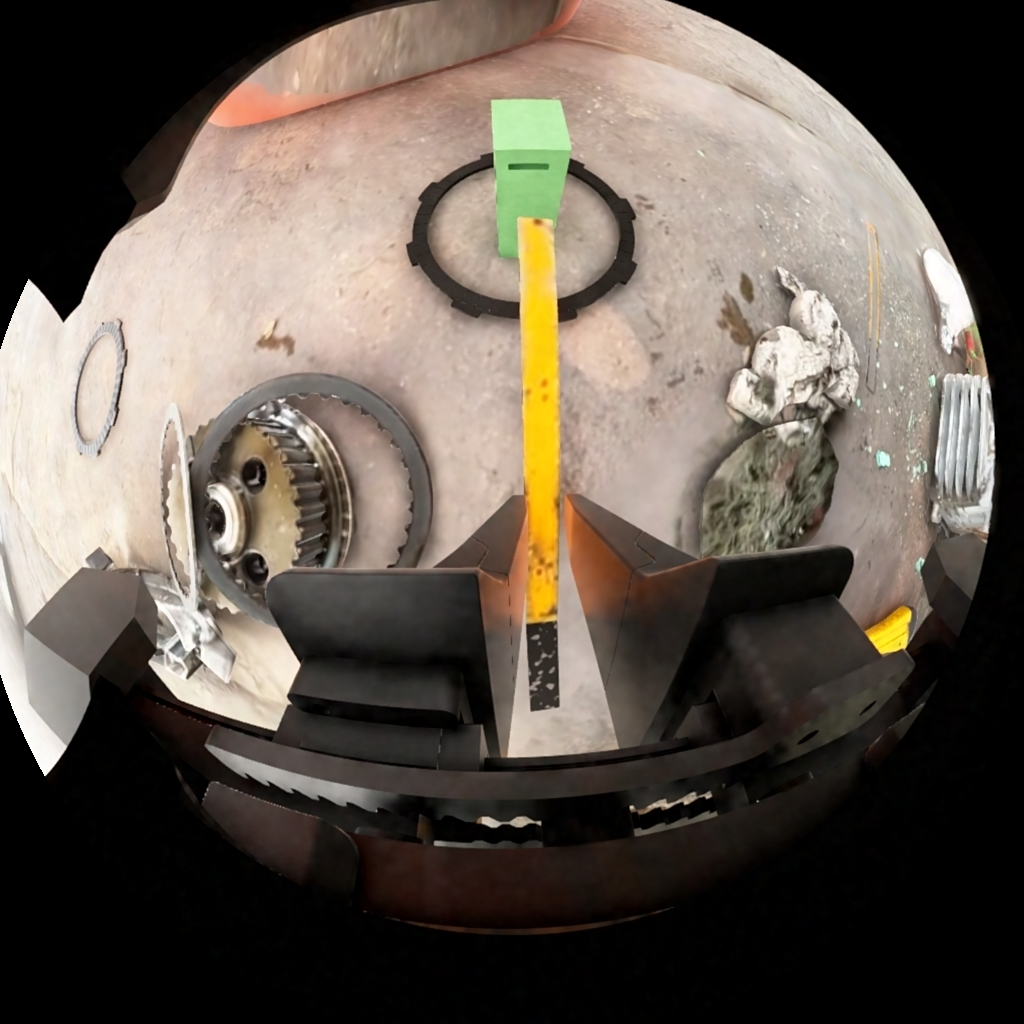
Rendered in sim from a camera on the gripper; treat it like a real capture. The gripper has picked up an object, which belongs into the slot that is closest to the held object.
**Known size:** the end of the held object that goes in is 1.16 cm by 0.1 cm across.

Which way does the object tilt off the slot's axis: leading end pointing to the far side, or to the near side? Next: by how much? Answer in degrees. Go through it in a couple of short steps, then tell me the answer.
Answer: If it were straight, the object would be seen about 53° from end-on
It's seen about 58° from end-on
Its rear end leans 58 - 53 = 5° to the far side, so its leading end points to the near side
Answer: 5° to the near side

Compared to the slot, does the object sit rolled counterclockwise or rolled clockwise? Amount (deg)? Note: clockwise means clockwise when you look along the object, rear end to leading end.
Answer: 8° clockwise

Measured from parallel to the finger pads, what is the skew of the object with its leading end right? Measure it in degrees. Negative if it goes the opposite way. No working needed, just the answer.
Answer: 0

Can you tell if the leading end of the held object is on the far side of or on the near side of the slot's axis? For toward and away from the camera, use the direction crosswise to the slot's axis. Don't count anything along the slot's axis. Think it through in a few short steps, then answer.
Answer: Leading end at (535, 218), slot at (528, 166)
Gap along the axis ≈ 24.2 mm
Pushed straight in, it lands at (529, 170)
Its miss has a component of 4.3 px to the far side
Scale that way ≈ 1.79 px/mm
Offset = 4.3 / 1.79 = 2.4 mm
Answer: far side

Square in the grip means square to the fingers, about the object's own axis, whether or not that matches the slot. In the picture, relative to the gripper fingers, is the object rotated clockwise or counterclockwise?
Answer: It's rotated clockwise.

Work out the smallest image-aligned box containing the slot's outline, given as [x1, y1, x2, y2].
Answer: [507, 163, 549, 170]

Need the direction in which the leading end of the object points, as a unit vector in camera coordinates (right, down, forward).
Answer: [-0.03, -0.97, -0.22]

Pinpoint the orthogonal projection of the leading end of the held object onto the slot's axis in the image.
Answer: (534, 214)

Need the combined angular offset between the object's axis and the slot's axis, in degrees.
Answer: 5
